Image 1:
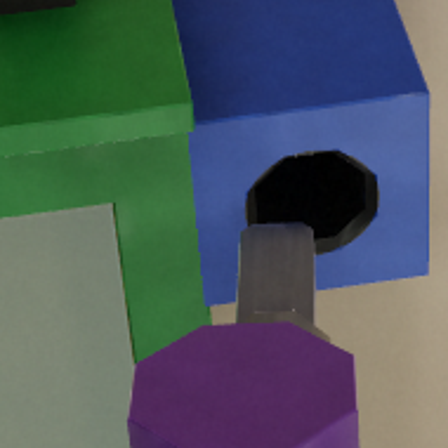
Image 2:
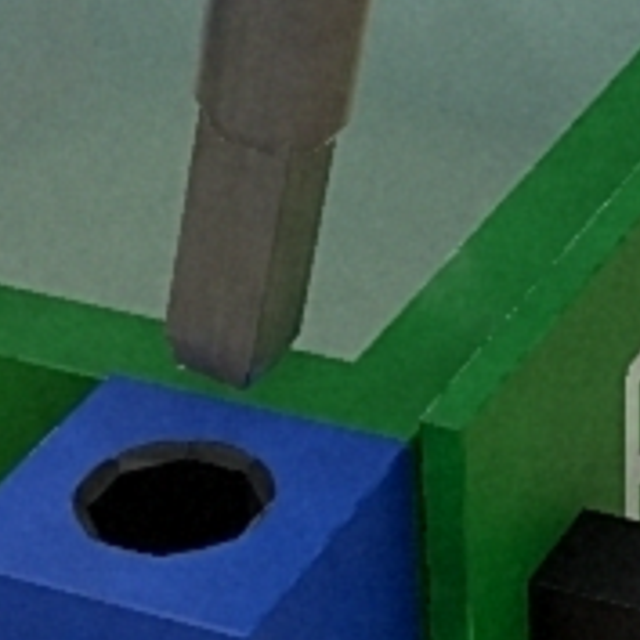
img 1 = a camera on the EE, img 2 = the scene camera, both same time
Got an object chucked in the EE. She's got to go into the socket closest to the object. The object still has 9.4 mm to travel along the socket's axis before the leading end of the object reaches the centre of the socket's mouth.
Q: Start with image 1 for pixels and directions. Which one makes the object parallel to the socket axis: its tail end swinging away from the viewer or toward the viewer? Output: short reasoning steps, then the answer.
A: Leading end at (278, 245)
30 mm back along its center line: (276, 406)
If it were straight, that would be at (326, 443)
The difference has a component of 41.7 px toward the viewer
At about 7.02 px/mm, that's 41.7 / 7.02 = 5.9 mm
Its tail end leans asin(5.9 / 30) = 11° that way, so its leading end points away from the viewer
So: away

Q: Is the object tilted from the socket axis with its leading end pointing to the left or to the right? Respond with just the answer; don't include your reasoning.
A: right

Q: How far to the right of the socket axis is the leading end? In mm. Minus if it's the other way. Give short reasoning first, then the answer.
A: Leading end at (278, 245), socket at (312, 204)
Gap along the axis ≈ 9.4 mm
Pushed straight in, it lands at (265, 193)
Its miss has a component of 42.4 px to the left
Scale that way ≈ 8.62 px/mm
Offset = 42.4 / 8.62 = 4.9 mm
So: -4.9

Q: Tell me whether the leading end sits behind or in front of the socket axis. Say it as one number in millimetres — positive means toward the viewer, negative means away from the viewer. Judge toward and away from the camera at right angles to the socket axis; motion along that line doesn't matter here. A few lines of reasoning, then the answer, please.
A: Image 1: leading end at (278, 245), socket at (312, 204)
Image 2: leading end at (226, 365), socket at (174, 495)
Let g be the gap along the axis, d the offset away from image 1's camera, and s the offset to the right in image 1
s ≈ -4.9 mm
In image 1 it looks 3.5 mm out along the axis: 0.65 g + 0.76 d + 0.01 s = 3.5
In image 2 it looks 5.1 mm across the axis (right is positive): -0.91 d - 0.42 s = 5.1
Solving: g = 9.4 mm, d = -3.3 mm
So: +3.3
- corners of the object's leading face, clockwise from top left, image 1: (245, 220), (308, 217), (311, 271), (249, 273)
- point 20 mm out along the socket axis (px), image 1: (344, 320)
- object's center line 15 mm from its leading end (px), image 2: (256, 189)
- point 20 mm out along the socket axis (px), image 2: (149, 272)
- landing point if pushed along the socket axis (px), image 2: (236, 467)
